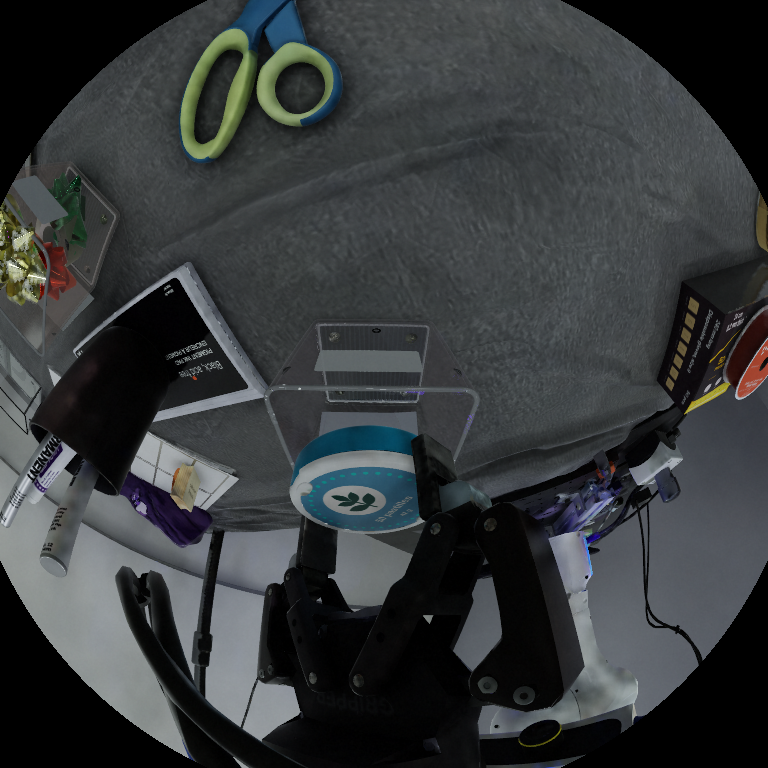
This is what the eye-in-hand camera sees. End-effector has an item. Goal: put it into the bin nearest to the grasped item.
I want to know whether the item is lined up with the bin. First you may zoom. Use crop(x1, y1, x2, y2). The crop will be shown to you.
crop(190, 210, 620, 640)
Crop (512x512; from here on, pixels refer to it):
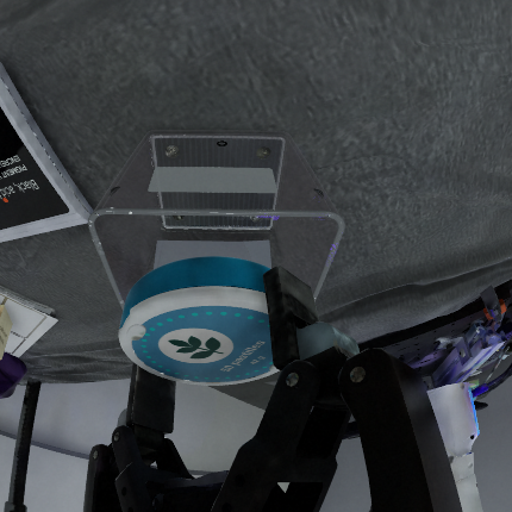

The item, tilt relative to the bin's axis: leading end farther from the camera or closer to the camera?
Farther

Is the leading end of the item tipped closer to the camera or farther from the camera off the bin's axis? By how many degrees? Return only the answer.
5° farther

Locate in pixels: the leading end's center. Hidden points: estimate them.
[213, 311]

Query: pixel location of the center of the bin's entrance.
[216, 289]

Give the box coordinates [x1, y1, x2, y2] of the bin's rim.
[88, 214, 344, 332]

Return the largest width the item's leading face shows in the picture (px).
168

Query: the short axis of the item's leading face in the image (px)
97

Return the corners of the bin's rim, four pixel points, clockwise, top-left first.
[88, 214], [344, 217], [298, 332], [134, 330]

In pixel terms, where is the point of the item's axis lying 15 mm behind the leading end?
[213, 340]

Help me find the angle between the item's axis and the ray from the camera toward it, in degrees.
56

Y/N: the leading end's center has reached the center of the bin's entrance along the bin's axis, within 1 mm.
No

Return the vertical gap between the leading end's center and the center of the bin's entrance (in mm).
12.1

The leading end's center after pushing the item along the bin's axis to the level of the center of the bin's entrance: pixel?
[213, 288]

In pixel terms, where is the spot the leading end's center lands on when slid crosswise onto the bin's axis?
[215, 312]
